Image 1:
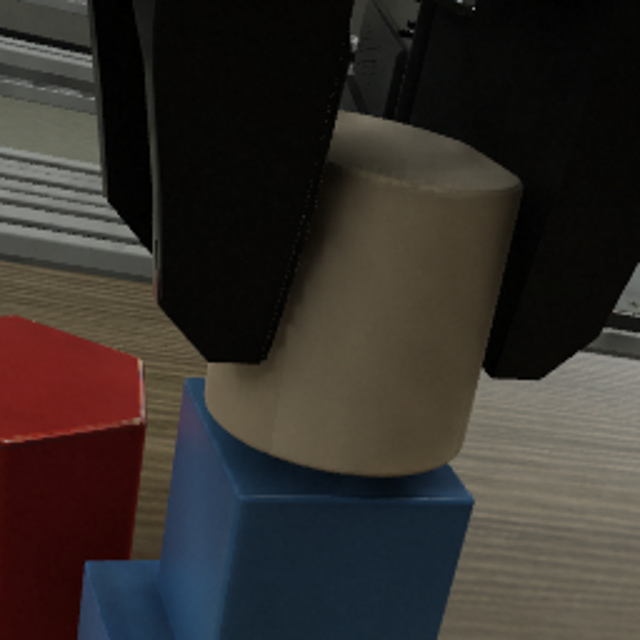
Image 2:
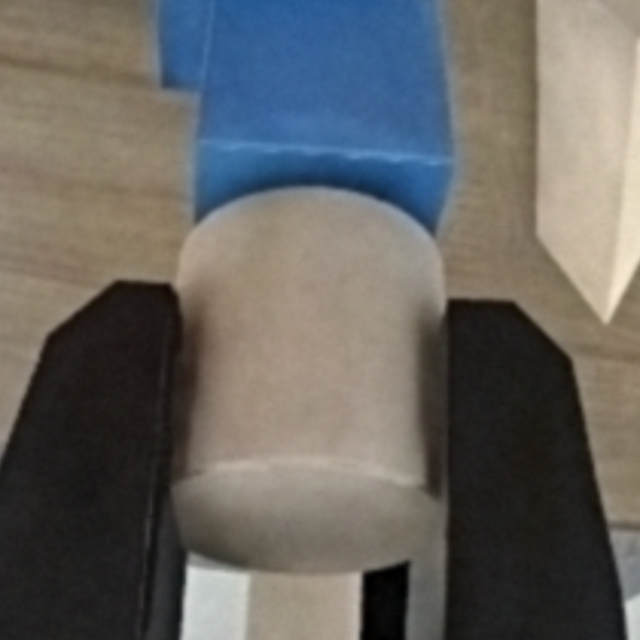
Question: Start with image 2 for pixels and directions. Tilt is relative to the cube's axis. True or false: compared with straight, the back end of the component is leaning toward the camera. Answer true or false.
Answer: true
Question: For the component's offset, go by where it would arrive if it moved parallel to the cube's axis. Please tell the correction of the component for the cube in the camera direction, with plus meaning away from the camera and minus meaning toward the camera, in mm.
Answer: -2 mm
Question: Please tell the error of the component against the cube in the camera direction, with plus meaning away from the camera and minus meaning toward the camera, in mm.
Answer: +2 mm
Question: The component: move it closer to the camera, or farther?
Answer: Closer
